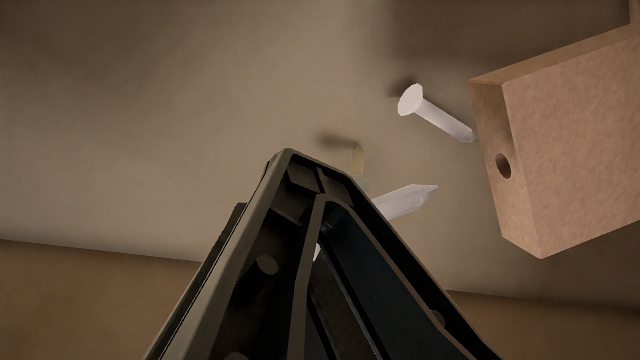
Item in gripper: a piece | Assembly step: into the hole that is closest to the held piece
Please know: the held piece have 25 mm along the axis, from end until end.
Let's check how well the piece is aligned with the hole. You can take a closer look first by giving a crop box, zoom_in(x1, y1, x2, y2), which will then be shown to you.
zoom_in(360, 70, 580, 290)
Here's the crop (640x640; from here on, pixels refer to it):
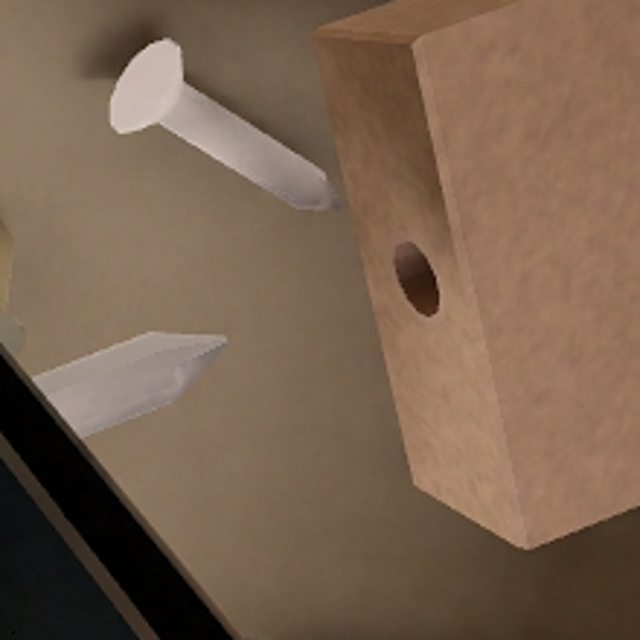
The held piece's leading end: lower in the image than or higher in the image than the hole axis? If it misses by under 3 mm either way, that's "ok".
ok
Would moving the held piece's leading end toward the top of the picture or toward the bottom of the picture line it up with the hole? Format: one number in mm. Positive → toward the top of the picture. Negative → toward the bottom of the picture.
0
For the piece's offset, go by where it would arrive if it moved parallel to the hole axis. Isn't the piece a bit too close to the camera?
Yes
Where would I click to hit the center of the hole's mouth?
(416, 278)
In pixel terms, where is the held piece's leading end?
(226, 341)
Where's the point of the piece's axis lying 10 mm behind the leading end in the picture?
(72, 401)
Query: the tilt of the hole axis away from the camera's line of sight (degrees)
65
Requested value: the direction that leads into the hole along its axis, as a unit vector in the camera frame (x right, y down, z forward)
[0.93, -0.34, 0.12]
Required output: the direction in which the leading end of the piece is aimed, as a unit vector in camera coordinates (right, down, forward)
[0.93, -0.35, 0.11]
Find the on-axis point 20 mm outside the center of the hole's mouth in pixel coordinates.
(119, 389)
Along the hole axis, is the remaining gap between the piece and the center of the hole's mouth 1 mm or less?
no
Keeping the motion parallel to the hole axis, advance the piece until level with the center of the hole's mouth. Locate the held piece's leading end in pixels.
(425, 267)
